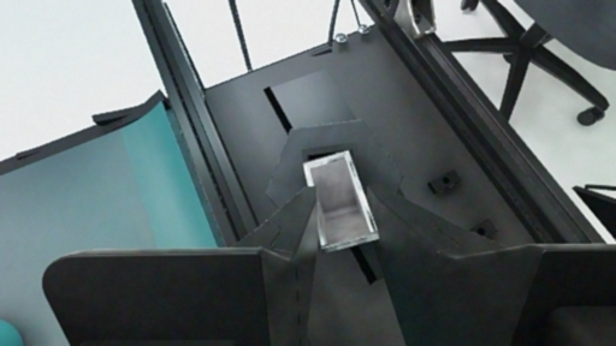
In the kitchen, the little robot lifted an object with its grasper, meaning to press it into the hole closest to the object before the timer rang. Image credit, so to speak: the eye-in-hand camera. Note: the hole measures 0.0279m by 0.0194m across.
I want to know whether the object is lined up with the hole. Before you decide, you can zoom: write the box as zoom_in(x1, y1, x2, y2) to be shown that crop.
zoom_in(260, 120, 400, 260)
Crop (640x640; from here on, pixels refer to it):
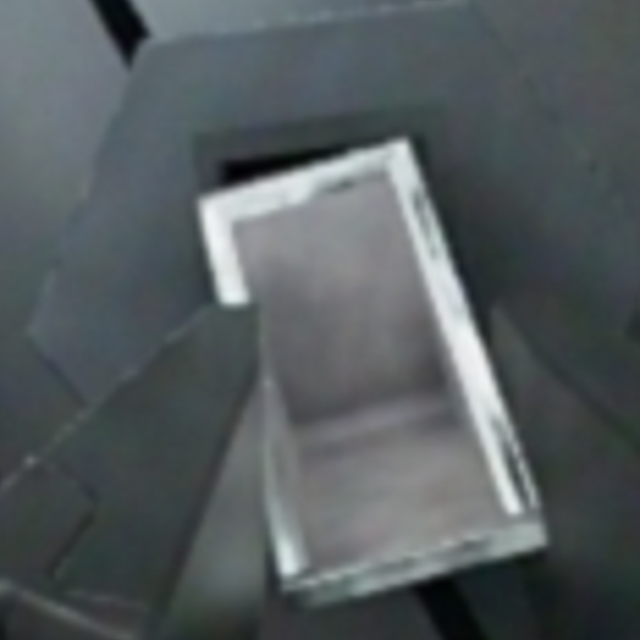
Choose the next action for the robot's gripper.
Turn the object 9° clockwise, as seen from its back end. Then guide it straight in.
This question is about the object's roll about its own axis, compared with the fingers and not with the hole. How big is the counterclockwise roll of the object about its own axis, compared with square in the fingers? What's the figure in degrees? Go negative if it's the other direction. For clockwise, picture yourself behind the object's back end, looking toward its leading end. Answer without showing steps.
15
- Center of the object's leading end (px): (341, 311)
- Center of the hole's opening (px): (339, 297)
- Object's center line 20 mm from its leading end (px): (357, 365)
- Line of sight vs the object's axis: 12°
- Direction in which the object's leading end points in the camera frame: [0.03, -0.15, 0.99]
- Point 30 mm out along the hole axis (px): (359, 380)
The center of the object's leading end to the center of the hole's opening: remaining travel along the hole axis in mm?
Can't tell exactly when looking along the axis: probably 1 to 15 mm. A look from the side would settle it.
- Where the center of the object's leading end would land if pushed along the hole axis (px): (339, 299)
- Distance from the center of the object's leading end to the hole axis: 0.2 mm
